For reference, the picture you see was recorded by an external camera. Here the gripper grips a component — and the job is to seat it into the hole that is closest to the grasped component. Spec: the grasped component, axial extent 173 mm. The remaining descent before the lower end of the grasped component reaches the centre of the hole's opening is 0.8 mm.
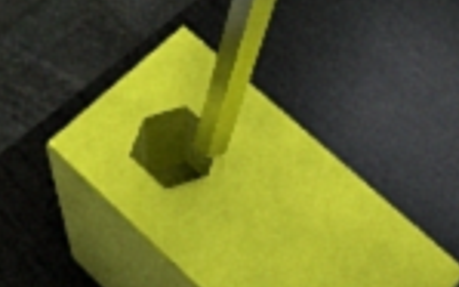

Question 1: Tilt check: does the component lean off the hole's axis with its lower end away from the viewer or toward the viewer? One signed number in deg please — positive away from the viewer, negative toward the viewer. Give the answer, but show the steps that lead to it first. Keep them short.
Lower end at [211, 144]
20 mm back along its center line: [230, 49]
If it were straight, that would be at [213, 64]
The difference has a component of 15.4 px away from the viewer
At about 8.35 px/mm, that's 15.4 / 8.35 = 1.8 mm
Its tail end leans asin(1.8 / 20) = 5° that way, so its lower end points toward the viewer
So: -5
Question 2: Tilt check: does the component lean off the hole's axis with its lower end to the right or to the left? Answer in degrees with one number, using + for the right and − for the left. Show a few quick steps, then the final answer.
Lower end at [211, 144]
20 mm back along its center line: [230, 49]
If it were straight, that would be at [213, 64]
The difference has a component of 17.1 px to the right
At about 9.51 px/mm, that's 17.1 / 9.51 = 1.8 mm
Its tail end leans asin(1.8 / 20) = 5° that way, so its lower end points to the left
So: -5
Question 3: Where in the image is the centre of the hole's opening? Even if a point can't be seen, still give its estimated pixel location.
[175, 146]
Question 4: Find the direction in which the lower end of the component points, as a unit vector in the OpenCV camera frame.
[-0.13, 0.56, 0.82]
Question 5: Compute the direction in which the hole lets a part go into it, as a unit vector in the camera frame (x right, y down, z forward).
[-0.04, 0.48, 0.87]
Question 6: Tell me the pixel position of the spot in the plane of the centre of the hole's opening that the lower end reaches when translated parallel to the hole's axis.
[210, 147]
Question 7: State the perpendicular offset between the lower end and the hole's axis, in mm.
4.2 mm
